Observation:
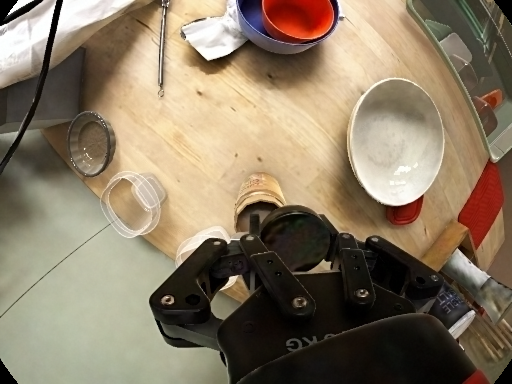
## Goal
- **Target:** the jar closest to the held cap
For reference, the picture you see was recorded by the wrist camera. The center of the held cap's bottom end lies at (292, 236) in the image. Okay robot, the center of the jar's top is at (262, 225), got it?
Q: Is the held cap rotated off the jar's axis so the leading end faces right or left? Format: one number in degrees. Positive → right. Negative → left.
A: 1

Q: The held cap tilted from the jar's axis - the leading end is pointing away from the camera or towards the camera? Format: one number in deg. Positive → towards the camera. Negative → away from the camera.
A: 0

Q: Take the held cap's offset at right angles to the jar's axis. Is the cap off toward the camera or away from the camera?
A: away from the camera

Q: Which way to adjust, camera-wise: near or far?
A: Near.

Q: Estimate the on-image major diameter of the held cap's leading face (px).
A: 68 px

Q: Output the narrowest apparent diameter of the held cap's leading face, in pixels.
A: 58 px

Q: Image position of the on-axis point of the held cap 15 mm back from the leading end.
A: (295, 247)

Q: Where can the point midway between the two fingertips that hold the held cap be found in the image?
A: (286, 224)

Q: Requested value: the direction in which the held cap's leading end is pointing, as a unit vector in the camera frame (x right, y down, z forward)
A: [0.00, -0.29, 0.96]

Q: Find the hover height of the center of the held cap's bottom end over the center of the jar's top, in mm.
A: 14.8 mm

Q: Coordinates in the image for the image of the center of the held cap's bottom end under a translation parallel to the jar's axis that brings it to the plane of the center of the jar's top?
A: (288, 226)

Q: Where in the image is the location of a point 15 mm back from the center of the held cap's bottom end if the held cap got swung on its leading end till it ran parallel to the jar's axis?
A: (295, 247)
